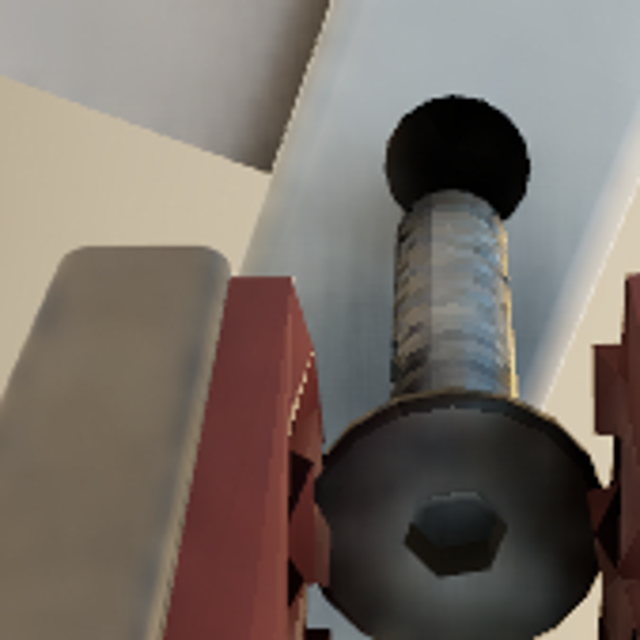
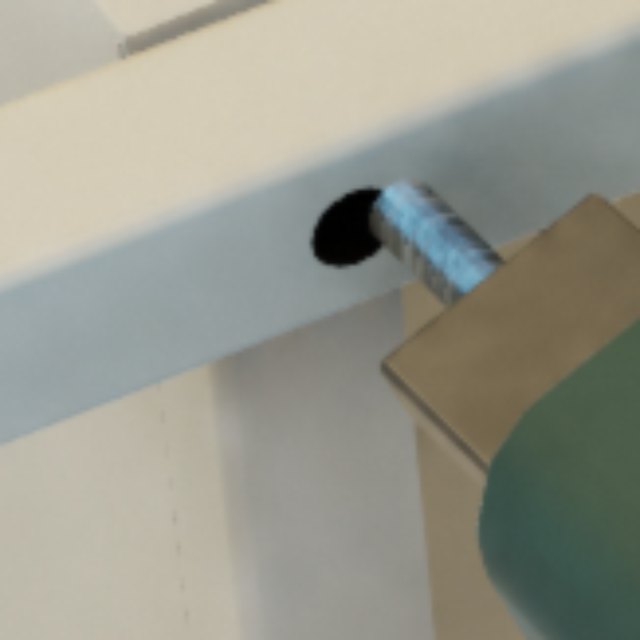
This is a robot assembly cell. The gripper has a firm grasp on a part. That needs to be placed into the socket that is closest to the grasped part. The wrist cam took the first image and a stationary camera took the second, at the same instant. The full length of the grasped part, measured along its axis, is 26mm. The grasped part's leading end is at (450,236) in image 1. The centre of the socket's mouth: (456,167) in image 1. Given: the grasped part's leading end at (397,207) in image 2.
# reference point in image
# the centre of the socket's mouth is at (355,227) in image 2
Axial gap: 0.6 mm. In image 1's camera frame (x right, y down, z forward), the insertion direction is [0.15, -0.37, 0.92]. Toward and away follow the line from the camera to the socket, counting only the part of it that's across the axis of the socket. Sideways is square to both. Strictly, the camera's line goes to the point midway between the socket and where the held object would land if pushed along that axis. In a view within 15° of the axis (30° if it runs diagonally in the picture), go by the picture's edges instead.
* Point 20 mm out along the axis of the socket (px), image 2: (500,411)
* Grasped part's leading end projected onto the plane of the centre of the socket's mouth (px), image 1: (452,231)
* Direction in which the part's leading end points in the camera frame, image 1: [0.02, -0.44, 0.90]
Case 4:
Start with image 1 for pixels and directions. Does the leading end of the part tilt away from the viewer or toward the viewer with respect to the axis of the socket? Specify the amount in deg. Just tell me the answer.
1.3° toward
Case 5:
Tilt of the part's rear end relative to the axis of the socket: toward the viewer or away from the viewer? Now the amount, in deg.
1.3° away
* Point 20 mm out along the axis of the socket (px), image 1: (388,329)
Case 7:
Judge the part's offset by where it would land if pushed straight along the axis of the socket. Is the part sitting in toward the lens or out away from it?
out
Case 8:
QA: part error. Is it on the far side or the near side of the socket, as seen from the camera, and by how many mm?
Far side, 3 mm
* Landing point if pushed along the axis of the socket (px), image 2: (393,202)
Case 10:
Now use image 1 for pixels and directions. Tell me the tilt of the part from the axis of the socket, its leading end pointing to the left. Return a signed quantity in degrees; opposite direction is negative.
8.5
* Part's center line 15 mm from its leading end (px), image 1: (453,389)
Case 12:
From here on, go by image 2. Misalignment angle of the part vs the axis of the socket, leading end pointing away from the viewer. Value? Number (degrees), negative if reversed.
7.1
